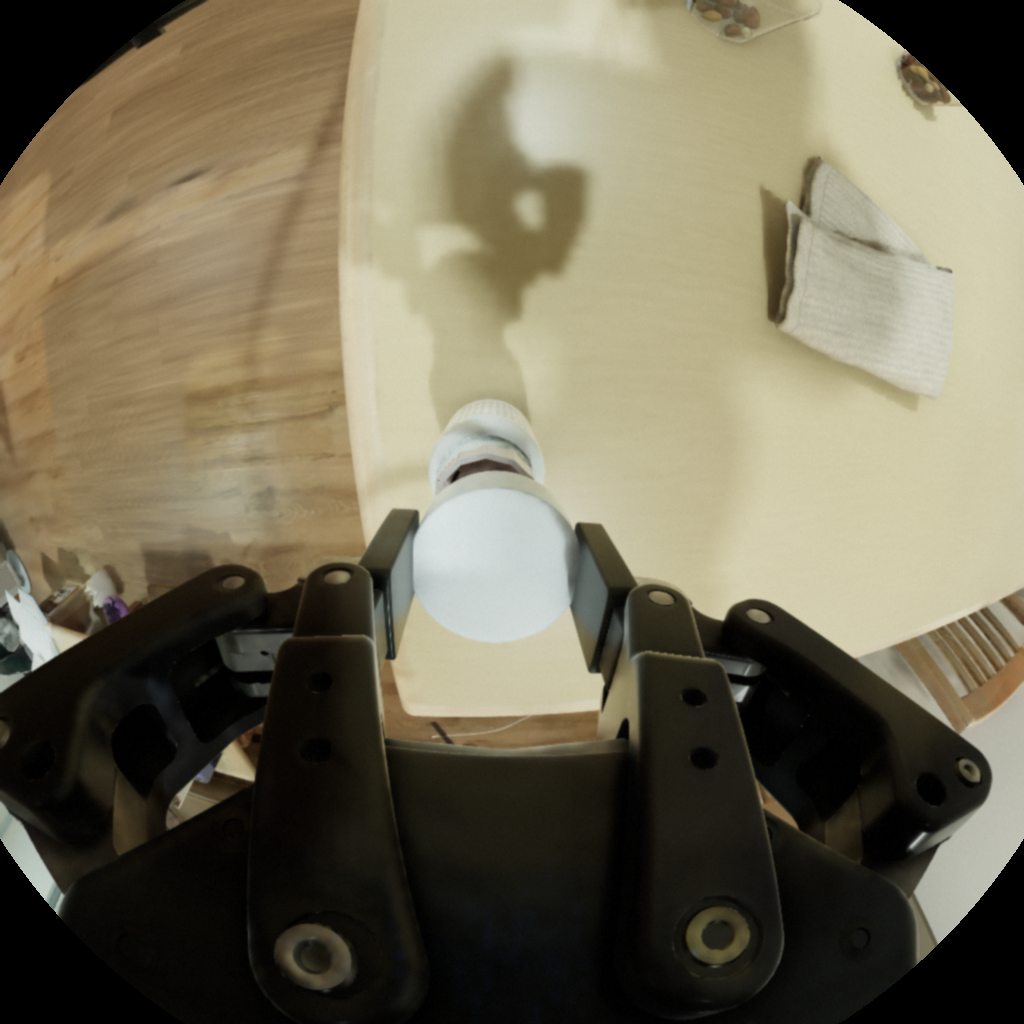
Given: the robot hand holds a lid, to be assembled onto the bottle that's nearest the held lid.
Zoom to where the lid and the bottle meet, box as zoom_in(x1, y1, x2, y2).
zoom_in(370, 360, 650, 640)
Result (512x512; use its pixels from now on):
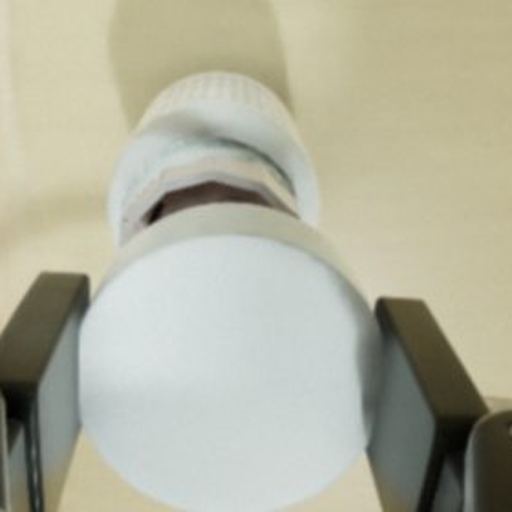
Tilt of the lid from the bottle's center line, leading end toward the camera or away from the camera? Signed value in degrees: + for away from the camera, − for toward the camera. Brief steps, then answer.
If it were straight, the lid would be seen about 28° from end-on
It's seen about 23° from end-on
Its back end leans 28 - 23 = 5° toward the camera, so its leading end points away from the camera
Answer: 5
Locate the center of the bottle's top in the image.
(213, 266)
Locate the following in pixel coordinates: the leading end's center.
(230, 340)
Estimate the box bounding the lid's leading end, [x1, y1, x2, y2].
[89, 202, 369, 460]
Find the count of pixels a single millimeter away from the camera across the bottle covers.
4.8
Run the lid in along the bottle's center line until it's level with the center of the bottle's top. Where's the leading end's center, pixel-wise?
(229, 266)
